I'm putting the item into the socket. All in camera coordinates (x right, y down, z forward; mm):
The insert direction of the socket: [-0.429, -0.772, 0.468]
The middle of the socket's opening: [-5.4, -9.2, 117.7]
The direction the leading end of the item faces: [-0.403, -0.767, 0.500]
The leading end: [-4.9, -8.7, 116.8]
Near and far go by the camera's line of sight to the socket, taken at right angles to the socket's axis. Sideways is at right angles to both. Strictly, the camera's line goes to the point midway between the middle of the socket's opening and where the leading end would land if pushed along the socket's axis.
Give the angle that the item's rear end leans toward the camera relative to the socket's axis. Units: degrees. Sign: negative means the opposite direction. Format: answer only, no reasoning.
2.1
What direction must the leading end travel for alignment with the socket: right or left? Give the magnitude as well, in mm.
0 mm
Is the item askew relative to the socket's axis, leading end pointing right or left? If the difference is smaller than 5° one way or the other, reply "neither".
neither
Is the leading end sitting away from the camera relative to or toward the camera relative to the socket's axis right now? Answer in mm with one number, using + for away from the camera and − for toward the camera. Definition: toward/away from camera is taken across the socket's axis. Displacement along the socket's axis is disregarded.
0
